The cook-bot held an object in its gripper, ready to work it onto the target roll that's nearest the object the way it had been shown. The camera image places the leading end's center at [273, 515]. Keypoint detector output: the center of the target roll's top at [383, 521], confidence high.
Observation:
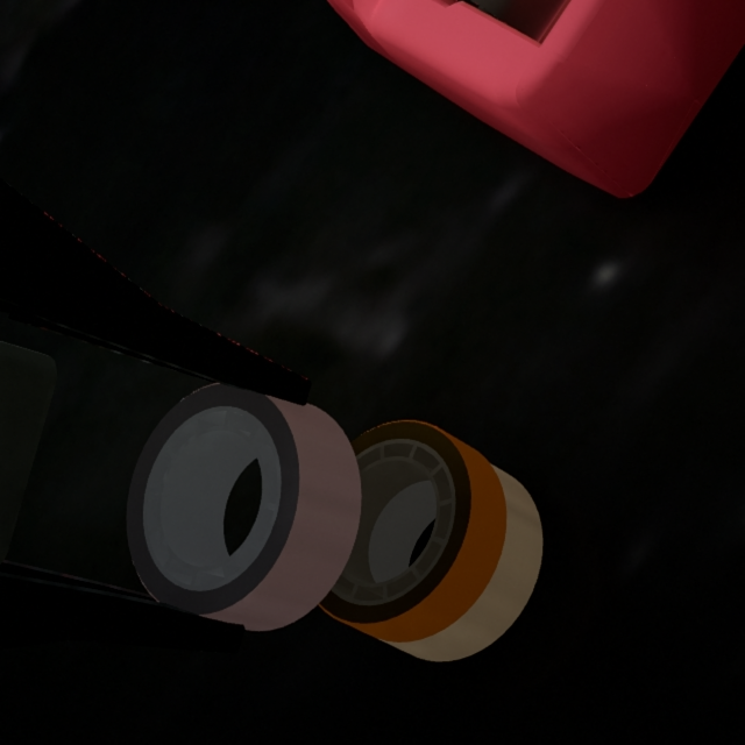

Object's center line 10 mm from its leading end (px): [237, 505]
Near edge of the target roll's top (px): [458, 559]
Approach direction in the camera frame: [0.59, 0.35, 0.72]
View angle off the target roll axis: 41.7°
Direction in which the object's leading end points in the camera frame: [0.64, 0.22, 0.74]
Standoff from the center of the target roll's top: 29.2 mm
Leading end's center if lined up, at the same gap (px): [292, 473]
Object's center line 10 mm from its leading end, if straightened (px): [239, 498]
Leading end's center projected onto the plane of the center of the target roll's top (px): [365, 561]

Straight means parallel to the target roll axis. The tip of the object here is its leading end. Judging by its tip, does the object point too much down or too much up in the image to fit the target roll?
up

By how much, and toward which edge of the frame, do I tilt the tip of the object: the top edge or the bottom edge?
7.8° toward the bottom edge
